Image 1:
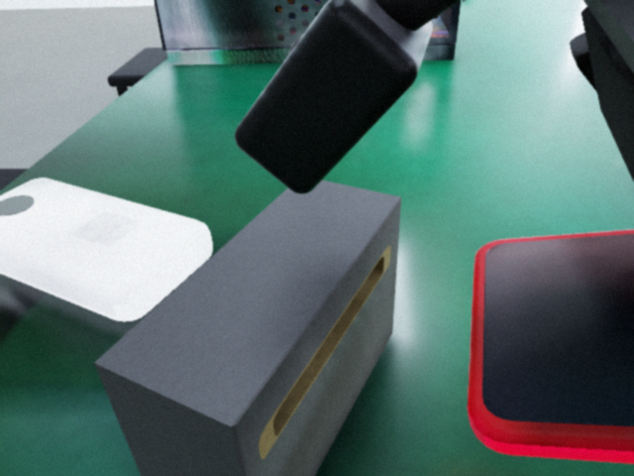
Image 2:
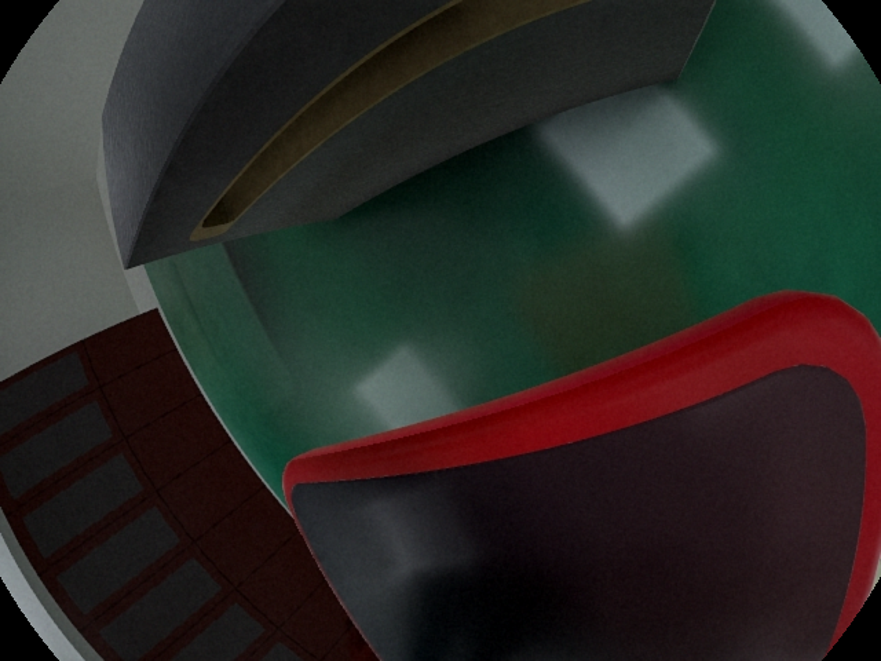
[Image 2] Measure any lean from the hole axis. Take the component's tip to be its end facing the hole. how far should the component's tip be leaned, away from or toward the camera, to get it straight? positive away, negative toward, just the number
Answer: -18.5°
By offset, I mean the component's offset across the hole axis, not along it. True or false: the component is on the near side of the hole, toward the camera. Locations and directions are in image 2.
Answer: True
